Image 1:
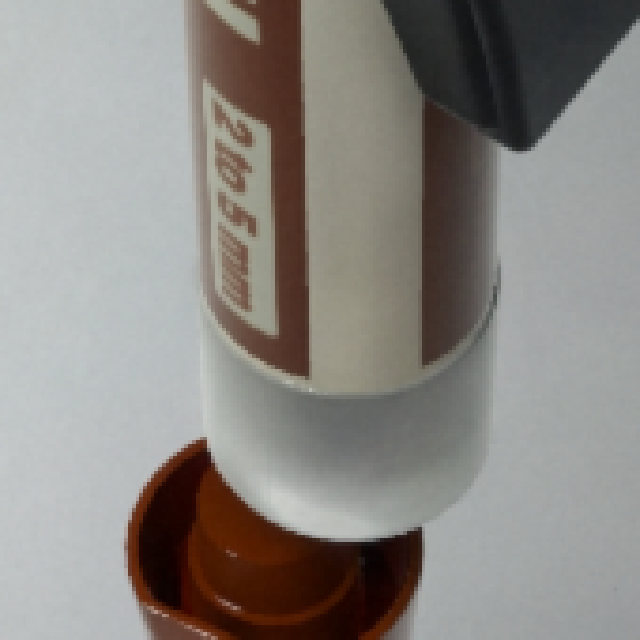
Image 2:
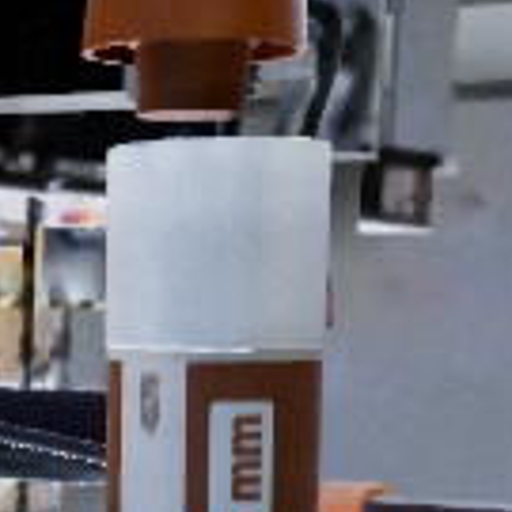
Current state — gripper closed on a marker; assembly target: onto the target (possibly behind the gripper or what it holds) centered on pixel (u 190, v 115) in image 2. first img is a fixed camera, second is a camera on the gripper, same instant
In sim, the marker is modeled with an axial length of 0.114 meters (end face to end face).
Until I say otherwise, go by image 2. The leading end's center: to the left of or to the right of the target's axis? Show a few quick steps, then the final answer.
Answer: Leading end at (218, 145), target at (190, 115)
Gap along the axis ≈ 3.0 mm
Pushed straight on, it lands at (219, 108)
Its miss has a component of 28.4 px right
Scale that way ≈ 12.29 px/mm
Offset = 28.4 / 12.29 = 2.3 mm
Answer: Right
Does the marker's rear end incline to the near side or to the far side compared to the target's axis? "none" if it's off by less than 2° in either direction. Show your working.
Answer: If it were straight, the marker would be seen about 85° from end-on
It's seen about 86° from end-on
Its rear end leans 86 - 85 = 1° to the far side, so its leading end points to the near side
Answer: none
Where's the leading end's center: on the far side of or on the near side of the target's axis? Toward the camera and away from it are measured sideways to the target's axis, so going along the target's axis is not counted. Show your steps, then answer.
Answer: Image 2: leading end at (218, 145), target at (190, 115)
Image 1: leading end at (348, 419), target at (271, 499)
Let g be the gap along the axis, d the offset away from image 2's camera, and s the offset to the right in image 2
s ≈ 2.3 mm
In image 2 it looks 2.4 mm out along the axis: 1.0 g + 0.1 d = 2.4
In image 1 it looks 4.7 mm out along the axis: 0.54 g - 0.71 d - 0.45 s = 4.7
Solving: g = 3.0 mm, d = -5.8 mm
Answer: Near side
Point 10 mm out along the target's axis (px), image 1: (265, 410)
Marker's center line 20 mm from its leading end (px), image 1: (346, 234)
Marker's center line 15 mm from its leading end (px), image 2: (214, 329)
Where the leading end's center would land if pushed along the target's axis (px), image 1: (349, 446)
